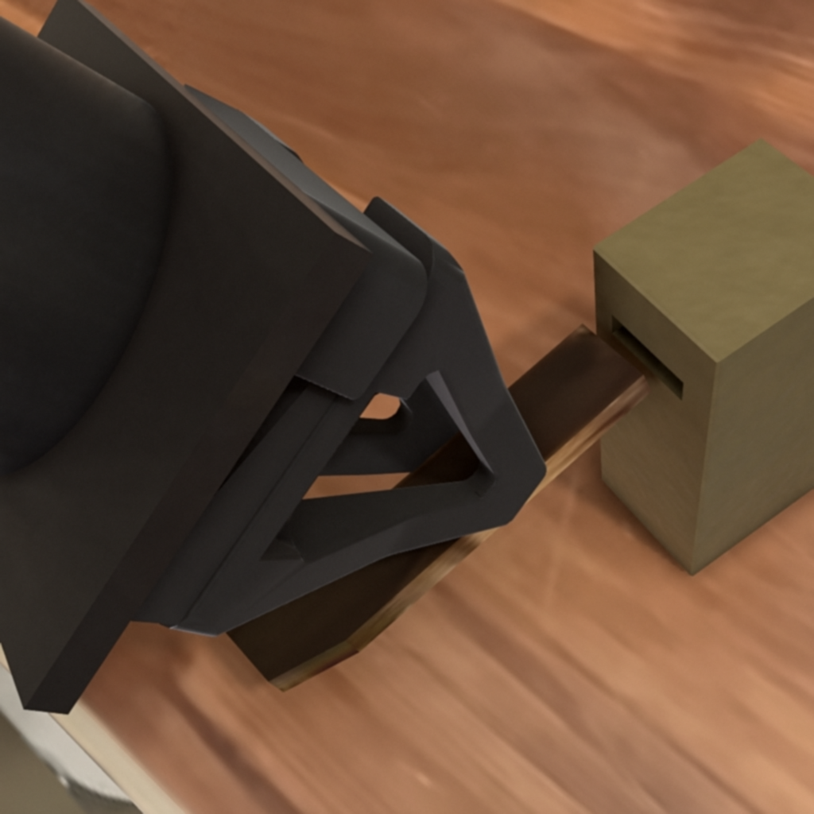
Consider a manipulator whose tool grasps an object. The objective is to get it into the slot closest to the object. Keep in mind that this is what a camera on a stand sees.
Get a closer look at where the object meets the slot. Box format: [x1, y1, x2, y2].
[480, 230, 710, 460]
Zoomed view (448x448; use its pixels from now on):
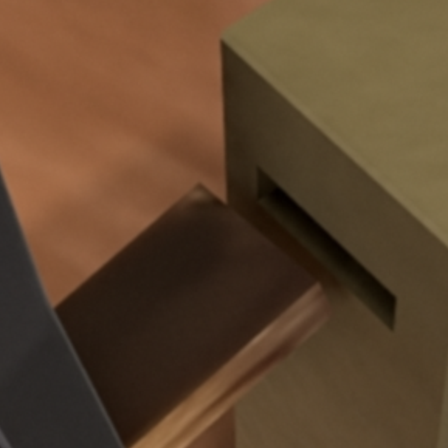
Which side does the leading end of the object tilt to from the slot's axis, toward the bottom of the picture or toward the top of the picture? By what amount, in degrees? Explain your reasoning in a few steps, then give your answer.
Leading end at (267, 244)
20 mm back along its center line: (126, 367)
If it were straight, that would be at (116, 346)
The difference has a component of 23.6 px toward the bottom of the picture
At about 9.52 px/mm, that's 23.6 / 9.52 = 2.5 mm
Its rear end leans asin(2.5 / 20) = 7° that way, so its leading end points toward the top of the picture
=> Up, 7°
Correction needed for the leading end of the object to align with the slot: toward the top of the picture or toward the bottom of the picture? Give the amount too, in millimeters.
Down, 3.5 mm
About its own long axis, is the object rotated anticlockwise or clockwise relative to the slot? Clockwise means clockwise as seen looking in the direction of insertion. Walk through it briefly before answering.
Across its leading end, its midline runs from (208, 198) to (330, 294)
Matched to the slot, that would run from (203, 187) to (334, 305)
So it's rolled about 12° anticlockwise
=> Anticlockwise
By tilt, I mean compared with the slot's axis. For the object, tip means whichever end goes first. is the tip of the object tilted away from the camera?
no
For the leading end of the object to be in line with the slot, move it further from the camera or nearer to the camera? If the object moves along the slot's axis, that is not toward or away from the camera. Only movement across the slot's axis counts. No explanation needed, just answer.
Nearer
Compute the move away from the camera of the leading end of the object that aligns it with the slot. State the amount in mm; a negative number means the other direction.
-6.0
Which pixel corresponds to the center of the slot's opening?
(324, 247)
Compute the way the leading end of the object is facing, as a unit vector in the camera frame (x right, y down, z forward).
[0.76, -0.65, 0.04]
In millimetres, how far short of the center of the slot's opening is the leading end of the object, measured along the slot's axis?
2.7 mm
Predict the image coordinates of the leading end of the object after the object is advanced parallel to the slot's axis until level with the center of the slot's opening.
(287, 231)
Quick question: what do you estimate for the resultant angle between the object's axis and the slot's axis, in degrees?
11°
